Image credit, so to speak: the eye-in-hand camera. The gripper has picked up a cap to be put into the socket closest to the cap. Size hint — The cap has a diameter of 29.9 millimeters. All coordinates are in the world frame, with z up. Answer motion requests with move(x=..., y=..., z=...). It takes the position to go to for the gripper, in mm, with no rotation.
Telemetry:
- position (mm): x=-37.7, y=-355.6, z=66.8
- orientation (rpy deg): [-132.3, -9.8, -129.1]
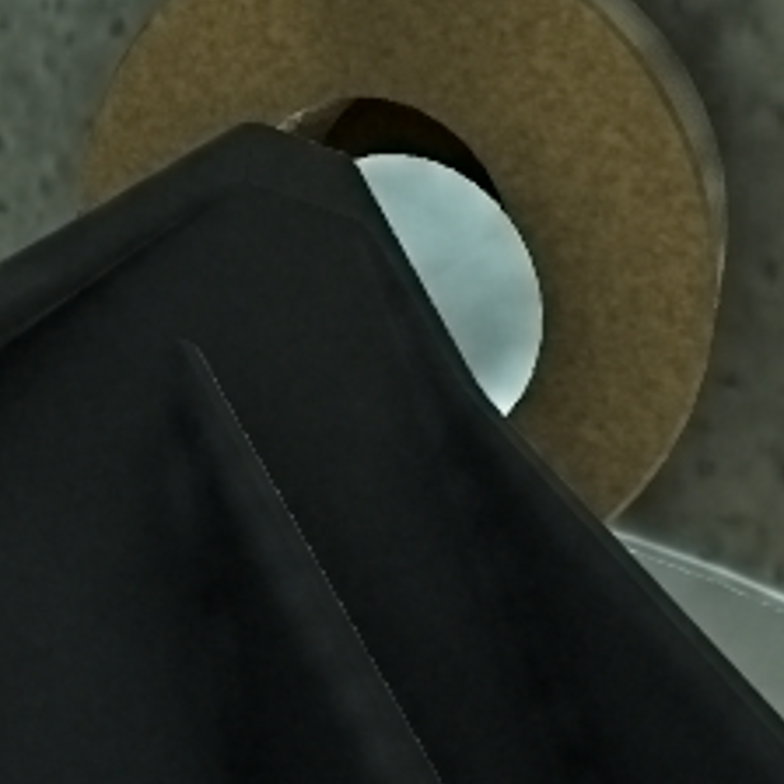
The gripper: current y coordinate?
-355.6 mm
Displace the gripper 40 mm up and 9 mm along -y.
move(x=-37.7, y=-364.6, z=106.8)
